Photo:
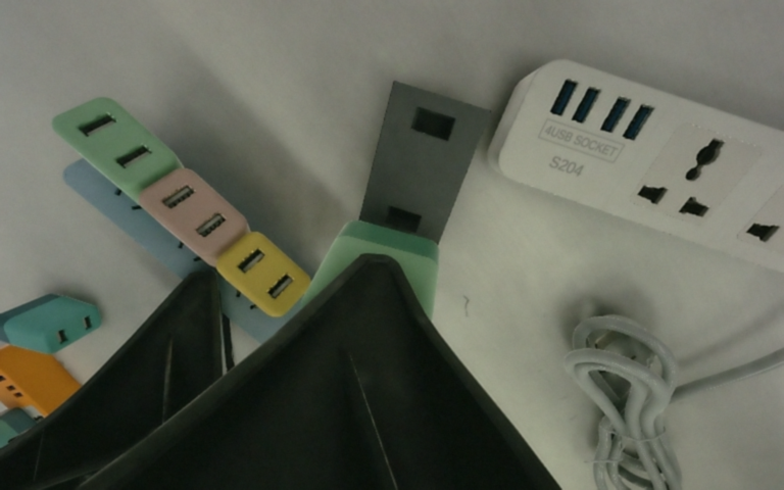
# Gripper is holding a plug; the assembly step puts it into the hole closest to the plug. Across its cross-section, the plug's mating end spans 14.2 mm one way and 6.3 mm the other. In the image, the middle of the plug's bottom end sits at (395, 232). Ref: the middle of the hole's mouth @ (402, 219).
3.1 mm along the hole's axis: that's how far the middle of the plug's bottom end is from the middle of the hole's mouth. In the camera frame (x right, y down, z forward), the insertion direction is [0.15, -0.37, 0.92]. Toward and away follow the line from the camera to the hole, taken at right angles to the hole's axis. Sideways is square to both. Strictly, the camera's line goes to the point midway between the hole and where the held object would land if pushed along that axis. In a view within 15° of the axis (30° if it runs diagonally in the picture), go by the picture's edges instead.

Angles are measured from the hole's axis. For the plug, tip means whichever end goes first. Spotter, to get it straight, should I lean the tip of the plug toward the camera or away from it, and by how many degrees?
Away from the camera, 14°
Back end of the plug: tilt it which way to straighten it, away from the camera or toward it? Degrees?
Toward the camera, 14°
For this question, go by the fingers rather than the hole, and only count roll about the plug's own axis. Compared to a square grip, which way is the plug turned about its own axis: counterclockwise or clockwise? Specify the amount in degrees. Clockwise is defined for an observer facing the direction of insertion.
Counterclockwise, 9°
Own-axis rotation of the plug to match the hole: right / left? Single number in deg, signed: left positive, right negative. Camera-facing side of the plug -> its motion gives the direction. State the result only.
-3
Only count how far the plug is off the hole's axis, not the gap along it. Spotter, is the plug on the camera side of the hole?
No
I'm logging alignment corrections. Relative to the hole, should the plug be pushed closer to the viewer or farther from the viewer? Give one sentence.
It should be pushed closer to the viewer.
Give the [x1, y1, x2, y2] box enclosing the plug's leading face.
[380, 224, 410, 240]
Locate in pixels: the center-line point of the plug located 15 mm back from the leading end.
(389, 250)
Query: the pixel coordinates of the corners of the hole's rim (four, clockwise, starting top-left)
(388, 205), (421, 216), (415, 233), (383, 222)
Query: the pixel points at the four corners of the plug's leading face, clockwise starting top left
(382, 224), (410, 231), (408, 240), (380, 232)
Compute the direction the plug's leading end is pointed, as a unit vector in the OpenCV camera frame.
[0.19, -0.59, 0.79]
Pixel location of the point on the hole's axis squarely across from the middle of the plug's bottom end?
(401, 221)
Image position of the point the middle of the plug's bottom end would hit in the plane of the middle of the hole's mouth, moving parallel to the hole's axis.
(396, 230)
